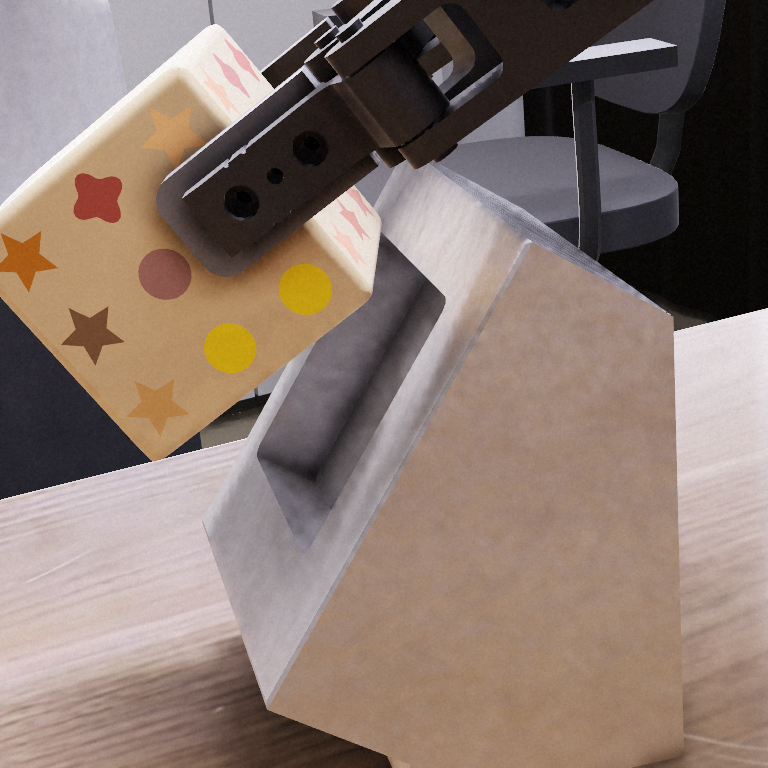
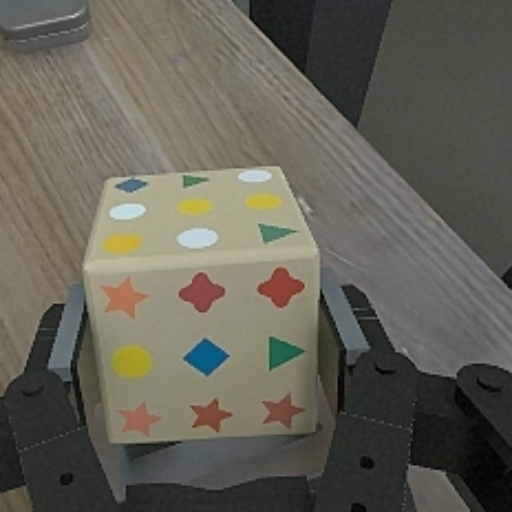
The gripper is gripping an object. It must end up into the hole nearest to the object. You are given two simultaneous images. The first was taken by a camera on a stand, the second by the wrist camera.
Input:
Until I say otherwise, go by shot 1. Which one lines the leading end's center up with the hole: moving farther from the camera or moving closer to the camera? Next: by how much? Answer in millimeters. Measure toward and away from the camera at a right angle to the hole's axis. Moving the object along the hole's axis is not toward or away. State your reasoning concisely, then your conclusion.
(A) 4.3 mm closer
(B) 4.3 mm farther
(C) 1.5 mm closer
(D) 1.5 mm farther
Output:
Shot 1: leading end at (276, 339), hole at (343, 383)
Shot 2: leading end at (206, 372), hole at (206, 424)
Let g be the gap along the axis, d the offset away from shot 1's camera, and s the offset downward in shot 1
s ≈ -2.5 mm
In shot 1 it looks 16.7 mm out along the axis: 0.94 g + 0.33 d = 16.7
In shot 2 it looks 4.8 mm across the axis (right is positive): 0.97 d - 0.24 s = 4.8
Solving: g = 16.2 mm, d = 4.3 mm
=> A
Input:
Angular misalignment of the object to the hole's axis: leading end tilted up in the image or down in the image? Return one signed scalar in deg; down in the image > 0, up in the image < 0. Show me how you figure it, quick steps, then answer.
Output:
Leading end at (276, 339)
50 mm back along its center line: (118, 156)
If it were straight, that would be at (60, 236)
The difference has a component of 97.7 px up in the image
At about 4.95 px/mm, that's 97.7 / 4.95 = 19.7 mm
Its tail end leans asin(19.7 / 50) = 23° that way, so its leading end points down in the image
=> 23
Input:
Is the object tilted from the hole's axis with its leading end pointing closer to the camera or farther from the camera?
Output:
closer
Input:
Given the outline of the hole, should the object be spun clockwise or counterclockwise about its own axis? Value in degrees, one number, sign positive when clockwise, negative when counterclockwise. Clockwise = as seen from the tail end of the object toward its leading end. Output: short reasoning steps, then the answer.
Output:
Across its leading end, its midline runs from (176, 417) to (381, 257)
Matched to the hole, that would run from (174, 424) to (380, 252)
So it's rolled about 11° clockwise
=> -11
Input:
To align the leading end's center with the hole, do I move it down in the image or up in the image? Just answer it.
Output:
down
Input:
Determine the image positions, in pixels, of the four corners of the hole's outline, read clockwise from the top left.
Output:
(378, 228), (449, 300), (304, 558), (254, 453)
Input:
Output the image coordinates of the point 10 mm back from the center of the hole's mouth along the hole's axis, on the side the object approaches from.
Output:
(302, 364)
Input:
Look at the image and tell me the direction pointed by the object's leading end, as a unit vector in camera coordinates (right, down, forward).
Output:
[0.63, 0.74, 0.24]
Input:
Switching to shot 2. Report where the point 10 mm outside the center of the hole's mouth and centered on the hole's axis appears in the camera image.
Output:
(197, 394)
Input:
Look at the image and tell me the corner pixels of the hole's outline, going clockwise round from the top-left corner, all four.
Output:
(115, 420), (267, 366), (326, 429), (120, 505)
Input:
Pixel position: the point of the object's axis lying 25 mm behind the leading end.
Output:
(201, 305)
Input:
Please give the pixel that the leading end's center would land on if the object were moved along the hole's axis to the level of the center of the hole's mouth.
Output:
(221, 421)
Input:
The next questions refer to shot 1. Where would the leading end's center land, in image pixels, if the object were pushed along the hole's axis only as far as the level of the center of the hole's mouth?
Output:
(342, 370)
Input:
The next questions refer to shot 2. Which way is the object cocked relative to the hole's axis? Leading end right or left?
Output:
left
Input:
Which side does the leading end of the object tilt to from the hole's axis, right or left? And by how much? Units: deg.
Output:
10 degrees left
